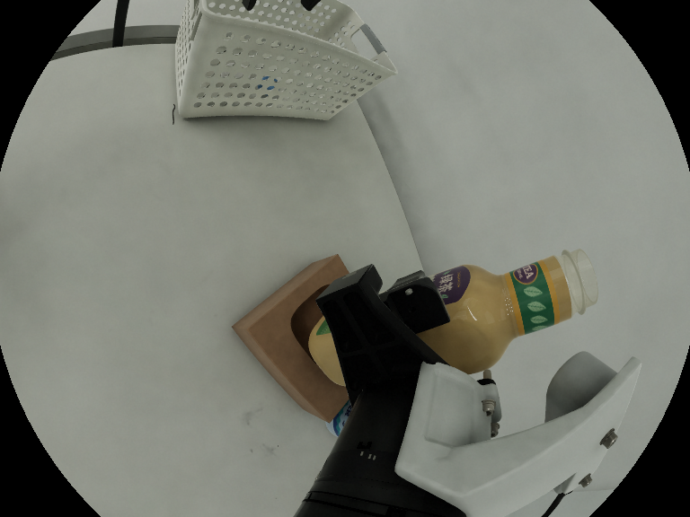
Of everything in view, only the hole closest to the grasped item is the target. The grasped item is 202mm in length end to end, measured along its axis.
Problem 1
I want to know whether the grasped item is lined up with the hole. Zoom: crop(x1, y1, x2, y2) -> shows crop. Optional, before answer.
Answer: crop(210, 137, 590, 517)
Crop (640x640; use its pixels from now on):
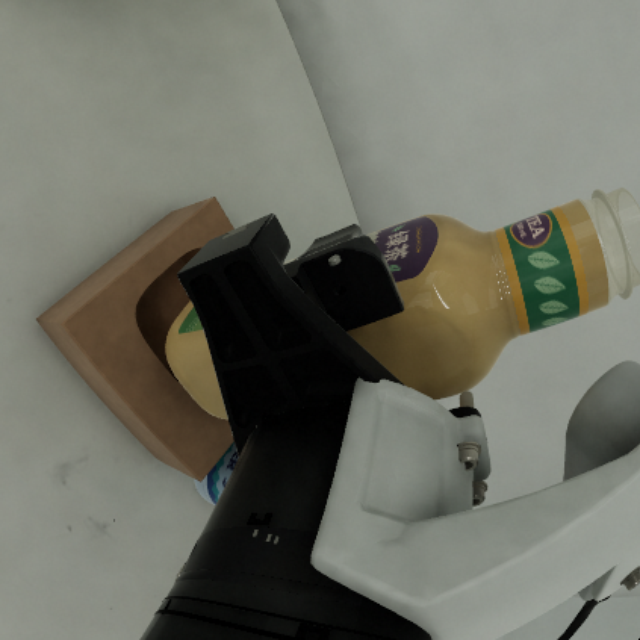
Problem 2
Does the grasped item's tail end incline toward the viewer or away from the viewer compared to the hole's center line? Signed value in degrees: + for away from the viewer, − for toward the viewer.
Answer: 9.4
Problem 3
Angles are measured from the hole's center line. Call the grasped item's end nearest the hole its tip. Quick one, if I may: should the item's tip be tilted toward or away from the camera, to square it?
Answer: Away
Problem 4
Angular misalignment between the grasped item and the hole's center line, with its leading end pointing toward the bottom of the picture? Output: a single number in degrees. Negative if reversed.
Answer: 10.8
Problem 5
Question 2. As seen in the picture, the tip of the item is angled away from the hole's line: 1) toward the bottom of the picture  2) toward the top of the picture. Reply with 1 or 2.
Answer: 1
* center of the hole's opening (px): (199, 318)
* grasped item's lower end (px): (211, 352)
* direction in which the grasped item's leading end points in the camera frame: [-0.76, 0.33, 0.56]
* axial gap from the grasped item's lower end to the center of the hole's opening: 9.4 mm
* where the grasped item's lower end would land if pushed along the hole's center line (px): (200, 350)
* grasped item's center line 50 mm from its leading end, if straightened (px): (282, 359)
